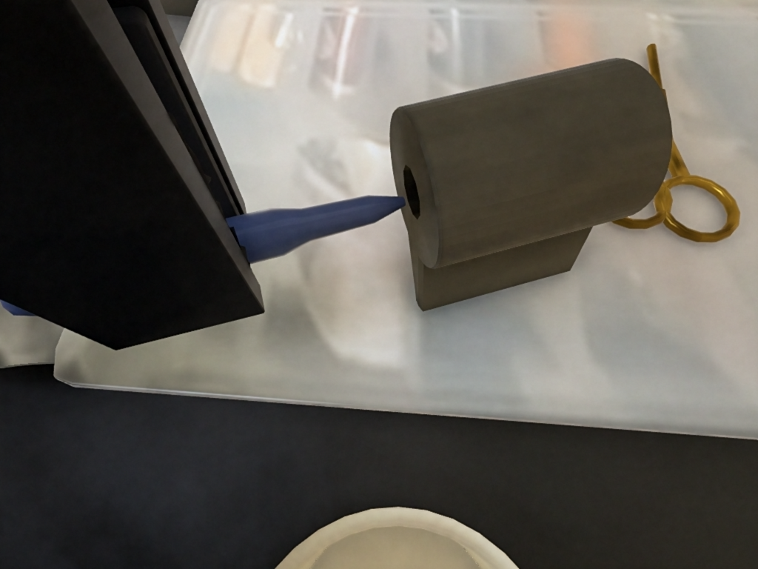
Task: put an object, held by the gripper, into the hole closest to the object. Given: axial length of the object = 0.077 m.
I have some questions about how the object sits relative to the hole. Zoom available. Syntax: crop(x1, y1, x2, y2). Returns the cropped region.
crop(260, 80, 490, 310)
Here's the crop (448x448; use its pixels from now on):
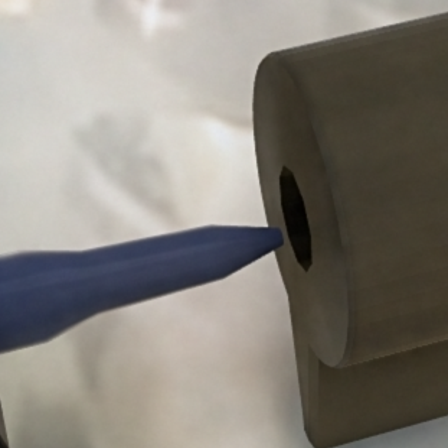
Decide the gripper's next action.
Swing the object's rear end 2 degrees farther from the camera, pivoting on its leading end. Shift the object 1.4 mm up in the image and 5.3 mm farther from the camera. Then guide it straight in.
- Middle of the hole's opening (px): (295, 219)
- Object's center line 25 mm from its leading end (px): (55, 291)
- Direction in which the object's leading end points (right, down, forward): [0.96, -0.26, 0.12]
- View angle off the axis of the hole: 77 degrees
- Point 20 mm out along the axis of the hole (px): (127, 261)
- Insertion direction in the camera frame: [0.96, -0.26, 0.09]
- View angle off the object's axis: 77 degrees
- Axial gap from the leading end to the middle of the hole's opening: 3.2 mm
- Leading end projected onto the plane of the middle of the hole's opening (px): (308, 229)
